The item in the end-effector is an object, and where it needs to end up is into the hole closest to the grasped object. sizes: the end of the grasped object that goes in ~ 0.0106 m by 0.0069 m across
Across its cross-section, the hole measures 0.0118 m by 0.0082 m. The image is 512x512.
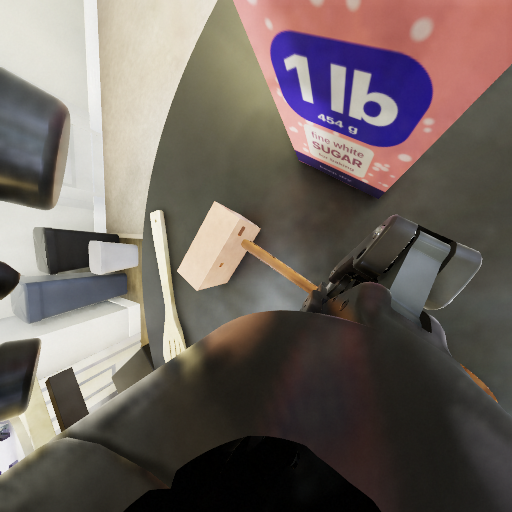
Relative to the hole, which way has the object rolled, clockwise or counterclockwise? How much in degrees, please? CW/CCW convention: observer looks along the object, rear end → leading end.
Unclear from this view: somewhere between 31 degrees clockwise and 16 degrees counterclockwise. A closer look or another angle would help.
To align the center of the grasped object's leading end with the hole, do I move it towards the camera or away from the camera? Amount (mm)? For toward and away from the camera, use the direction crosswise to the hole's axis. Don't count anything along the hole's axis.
Hard to tell from this view: somewhere between 0 mm and 11 mm away. I'd look again from closer, or from another side.
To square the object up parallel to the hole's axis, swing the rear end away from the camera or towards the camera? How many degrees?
Towards, 4 degrees
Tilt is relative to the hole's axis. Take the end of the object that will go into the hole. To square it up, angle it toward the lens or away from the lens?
Away from the lens
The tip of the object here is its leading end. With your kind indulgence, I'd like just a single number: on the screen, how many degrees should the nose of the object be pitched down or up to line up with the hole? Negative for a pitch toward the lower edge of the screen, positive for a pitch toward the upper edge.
+2°
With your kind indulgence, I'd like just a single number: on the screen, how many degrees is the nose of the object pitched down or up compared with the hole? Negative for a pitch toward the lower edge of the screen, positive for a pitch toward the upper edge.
-2°
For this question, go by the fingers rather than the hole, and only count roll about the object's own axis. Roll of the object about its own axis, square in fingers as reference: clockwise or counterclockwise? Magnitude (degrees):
Unclear from this view: somewhere between 32 degrees clockwise and 15 degrees counterclockwise. A closer look or another angle would help.
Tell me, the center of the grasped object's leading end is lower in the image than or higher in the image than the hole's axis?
Lower
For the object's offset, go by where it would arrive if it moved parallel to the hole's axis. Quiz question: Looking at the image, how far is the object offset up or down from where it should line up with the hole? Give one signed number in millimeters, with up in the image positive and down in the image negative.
-8 mm
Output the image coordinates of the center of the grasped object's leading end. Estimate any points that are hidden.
(243, 241)
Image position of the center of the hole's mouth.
(241, 231)
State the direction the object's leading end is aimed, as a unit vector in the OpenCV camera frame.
[-0.79, -0.56, 0.25]
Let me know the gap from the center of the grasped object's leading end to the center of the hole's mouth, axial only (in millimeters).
10 mm
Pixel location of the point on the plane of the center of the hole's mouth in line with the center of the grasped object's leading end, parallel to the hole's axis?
(236, 236)
